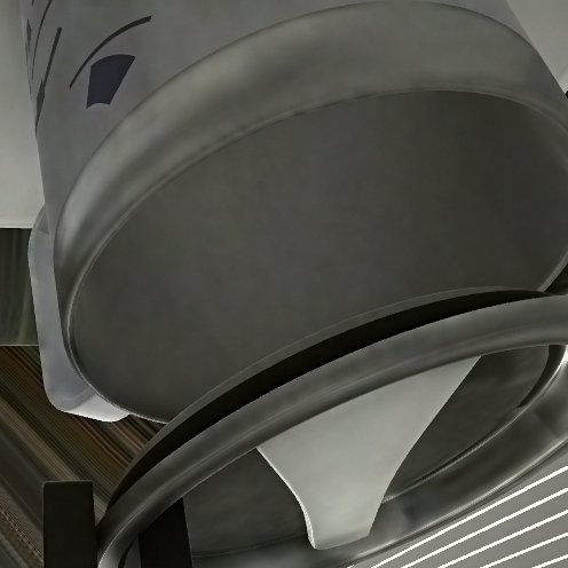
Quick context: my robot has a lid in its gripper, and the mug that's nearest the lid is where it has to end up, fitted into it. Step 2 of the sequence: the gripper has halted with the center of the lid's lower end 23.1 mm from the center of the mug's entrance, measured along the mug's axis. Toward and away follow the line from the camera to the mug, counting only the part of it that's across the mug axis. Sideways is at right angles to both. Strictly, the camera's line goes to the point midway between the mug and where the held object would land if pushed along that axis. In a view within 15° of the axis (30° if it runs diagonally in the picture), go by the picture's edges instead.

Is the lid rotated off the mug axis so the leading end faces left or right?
left

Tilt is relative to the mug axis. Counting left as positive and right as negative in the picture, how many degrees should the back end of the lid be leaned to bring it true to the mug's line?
9°

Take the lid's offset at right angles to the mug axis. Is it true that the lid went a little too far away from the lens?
Yes

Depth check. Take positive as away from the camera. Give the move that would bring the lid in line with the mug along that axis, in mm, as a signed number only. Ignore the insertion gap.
-6.8
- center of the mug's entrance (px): (315, 310)
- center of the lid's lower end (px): (328, 449)
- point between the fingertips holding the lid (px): (107, 515)
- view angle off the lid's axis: 70°
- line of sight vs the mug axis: 58°
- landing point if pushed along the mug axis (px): (295, 338)
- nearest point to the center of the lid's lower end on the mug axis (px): (353, 426)
